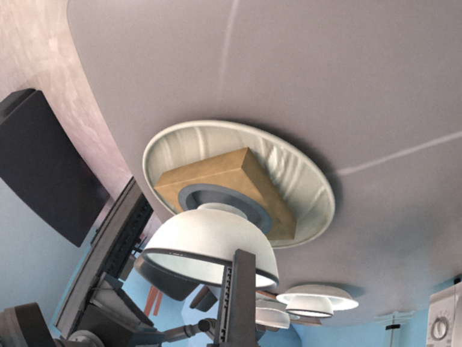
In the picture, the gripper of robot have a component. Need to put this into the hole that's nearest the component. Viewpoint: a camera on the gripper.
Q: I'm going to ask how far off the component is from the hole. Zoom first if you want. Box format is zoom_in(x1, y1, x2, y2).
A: zoom_in(150, 120, 330, 300)
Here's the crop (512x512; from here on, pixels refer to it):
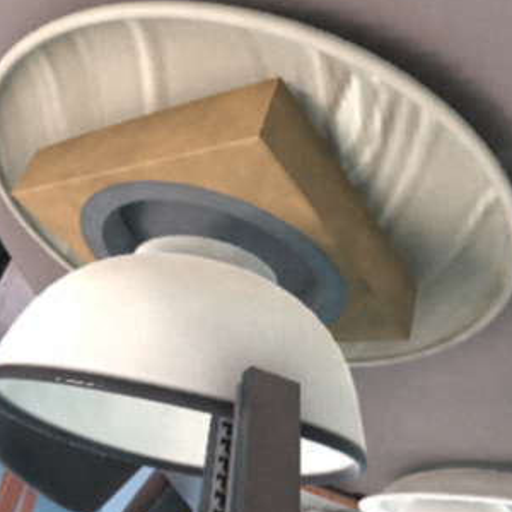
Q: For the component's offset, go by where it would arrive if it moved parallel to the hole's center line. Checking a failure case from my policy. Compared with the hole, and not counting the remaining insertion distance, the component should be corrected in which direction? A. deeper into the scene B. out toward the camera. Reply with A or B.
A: A
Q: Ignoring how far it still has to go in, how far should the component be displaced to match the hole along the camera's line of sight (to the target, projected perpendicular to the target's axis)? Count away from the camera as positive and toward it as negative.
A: +10.7 mm
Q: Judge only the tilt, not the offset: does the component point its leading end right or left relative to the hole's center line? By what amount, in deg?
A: left, 7°
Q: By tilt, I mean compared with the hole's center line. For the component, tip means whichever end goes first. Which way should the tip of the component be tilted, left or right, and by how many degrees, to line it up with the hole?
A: Right, 7 degrees
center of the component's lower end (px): (205, 272)
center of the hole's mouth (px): (208, 272)
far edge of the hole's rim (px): (192, 313)
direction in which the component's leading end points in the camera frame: [0.17, -0.78, 0.61]
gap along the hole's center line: 5.9 mm
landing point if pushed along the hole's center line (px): (210, 257)
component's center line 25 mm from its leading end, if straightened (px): (180, 338)
